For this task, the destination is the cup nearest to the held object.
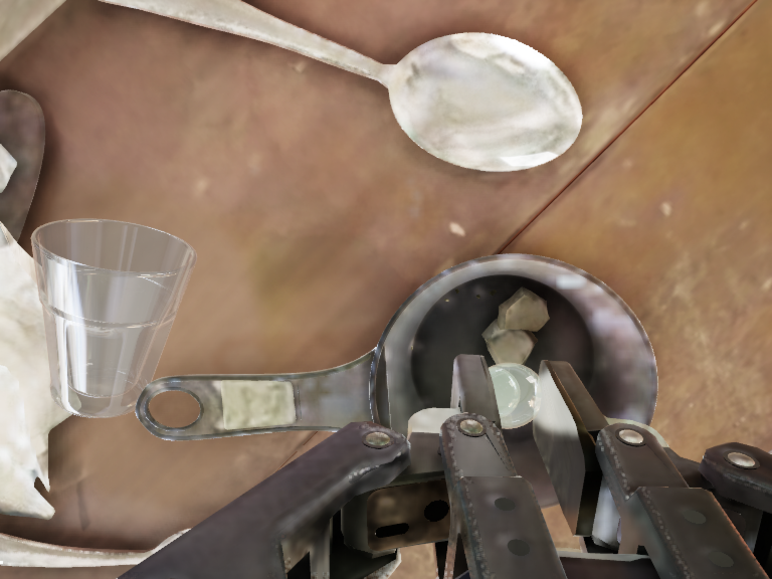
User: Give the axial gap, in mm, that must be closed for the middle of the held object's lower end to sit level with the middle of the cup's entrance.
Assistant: 30.8 mm
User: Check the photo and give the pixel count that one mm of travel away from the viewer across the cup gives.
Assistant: 3.1
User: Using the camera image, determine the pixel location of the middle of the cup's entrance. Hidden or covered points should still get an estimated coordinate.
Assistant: (511, 390)
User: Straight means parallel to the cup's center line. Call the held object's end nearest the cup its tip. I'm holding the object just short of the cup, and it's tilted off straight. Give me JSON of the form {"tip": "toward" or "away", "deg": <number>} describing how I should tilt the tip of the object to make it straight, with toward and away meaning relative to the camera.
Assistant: {"tip": "away", "deg": 19}
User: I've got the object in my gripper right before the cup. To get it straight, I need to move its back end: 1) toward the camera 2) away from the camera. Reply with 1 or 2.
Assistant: 1
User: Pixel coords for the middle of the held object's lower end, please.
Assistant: (505, 388)
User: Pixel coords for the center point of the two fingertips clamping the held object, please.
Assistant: (506, 391)
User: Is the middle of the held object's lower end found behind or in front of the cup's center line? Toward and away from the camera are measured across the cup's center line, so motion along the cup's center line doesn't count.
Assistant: in front
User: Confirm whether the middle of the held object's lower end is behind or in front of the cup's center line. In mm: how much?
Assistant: 10.3 mm in front
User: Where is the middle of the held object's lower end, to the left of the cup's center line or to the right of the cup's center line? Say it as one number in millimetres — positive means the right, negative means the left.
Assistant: -1.4
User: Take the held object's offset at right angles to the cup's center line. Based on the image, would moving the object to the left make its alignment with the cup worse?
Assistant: Yes
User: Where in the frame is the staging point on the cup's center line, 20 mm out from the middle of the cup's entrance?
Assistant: (516, 410)
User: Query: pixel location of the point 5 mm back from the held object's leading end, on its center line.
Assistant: (508, 399)
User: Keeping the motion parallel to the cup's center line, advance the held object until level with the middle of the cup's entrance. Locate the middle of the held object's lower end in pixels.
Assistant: (499, 360)
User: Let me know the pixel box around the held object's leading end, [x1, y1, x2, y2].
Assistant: [471, 359, 540, 415]
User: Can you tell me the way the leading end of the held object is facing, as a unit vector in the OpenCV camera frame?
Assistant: [0.04, -0.44, 0.90]
